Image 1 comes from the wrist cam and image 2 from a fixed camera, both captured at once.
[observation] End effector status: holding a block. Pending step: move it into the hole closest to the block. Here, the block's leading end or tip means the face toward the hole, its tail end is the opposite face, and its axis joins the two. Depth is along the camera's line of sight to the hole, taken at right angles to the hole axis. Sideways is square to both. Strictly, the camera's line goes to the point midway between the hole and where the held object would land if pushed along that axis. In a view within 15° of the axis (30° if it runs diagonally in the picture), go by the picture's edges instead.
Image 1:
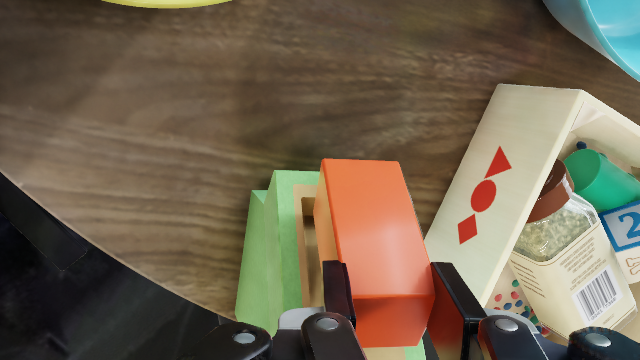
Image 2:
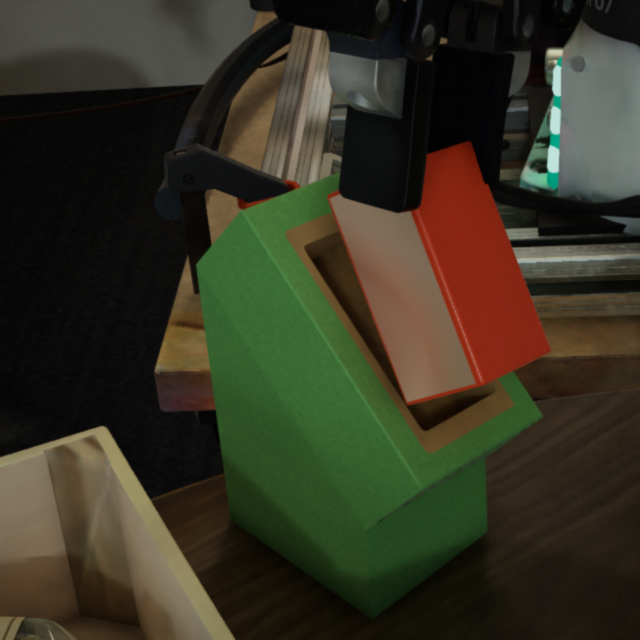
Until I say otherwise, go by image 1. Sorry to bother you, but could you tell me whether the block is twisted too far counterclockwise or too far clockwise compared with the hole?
Clockwise

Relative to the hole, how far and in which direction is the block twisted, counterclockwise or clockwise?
It's twisted 2° clockwise.

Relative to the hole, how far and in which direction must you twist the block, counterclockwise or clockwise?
Twist it 2° counterclockwise.

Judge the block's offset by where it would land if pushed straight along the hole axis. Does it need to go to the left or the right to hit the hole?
left

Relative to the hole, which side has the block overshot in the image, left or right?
Right

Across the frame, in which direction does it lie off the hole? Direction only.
right

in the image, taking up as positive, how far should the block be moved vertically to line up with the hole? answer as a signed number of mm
+5.9 mm

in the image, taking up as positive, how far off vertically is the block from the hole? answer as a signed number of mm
-5.9 mm

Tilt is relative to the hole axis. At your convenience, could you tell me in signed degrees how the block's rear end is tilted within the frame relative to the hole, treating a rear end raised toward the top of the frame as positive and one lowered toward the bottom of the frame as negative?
+15°

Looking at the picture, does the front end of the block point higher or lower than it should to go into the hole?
lower

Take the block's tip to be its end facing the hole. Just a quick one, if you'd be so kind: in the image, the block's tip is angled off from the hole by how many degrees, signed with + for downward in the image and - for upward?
+15°

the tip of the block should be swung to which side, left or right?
left

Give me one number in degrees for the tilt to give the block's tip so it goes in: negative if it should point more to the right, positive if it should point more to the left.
+4°

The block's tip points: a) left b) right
b
